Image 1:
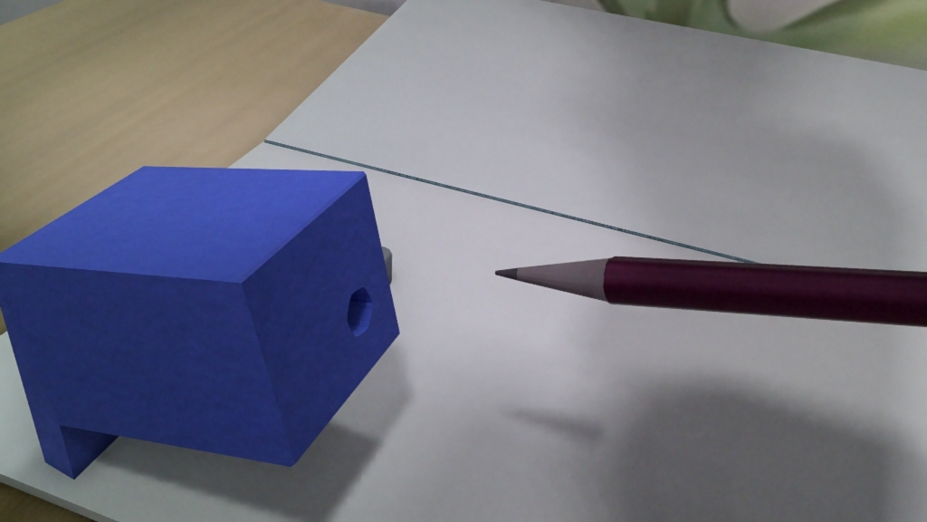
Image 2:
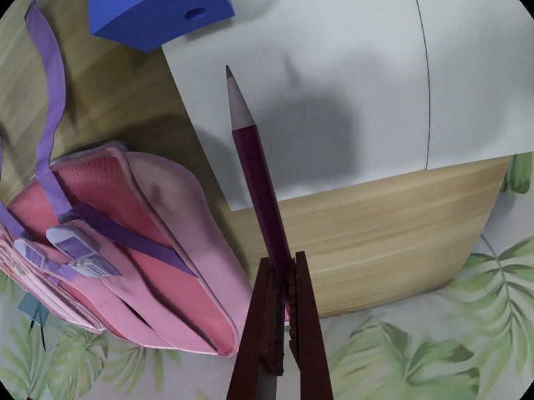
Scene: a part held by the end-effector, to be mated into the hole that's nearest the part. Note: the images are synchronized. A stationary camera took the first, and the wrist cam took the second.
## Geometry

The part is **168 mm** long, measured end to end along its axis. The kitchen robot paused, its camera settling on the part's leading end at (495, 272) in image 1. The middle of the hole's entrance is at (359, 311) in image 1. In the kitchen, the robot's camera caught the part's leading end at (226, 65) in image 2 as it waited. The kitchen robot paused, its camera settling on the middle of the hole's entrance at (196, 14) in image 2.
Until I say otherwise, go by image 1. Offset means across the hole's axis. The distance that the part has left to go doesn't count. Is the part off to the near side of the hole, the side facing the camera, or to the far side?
far

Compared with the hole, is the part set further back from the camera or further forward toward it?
Further back

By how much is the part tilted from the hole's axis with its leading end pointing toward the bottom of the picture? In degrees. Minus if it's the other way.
0

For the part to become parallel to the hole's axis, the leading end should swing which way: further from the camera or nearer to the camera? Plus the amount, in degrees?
Nearer, 1°
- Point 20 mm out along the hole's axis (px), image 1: (455, 320)
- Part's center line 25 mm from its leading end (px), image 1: (632, 281)
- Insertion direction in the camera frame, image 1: [-0.91, -0.06, 0.40]
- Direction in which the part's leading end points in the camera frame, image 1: [-0.91, -0.05, 0.41]
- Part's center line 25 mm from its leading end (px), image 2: (247, 139)
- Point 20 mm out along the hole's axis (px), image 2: (208, 59)
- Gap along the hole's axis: 26.2 mm
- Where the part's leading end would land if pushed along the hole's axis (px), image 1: (369, 263)
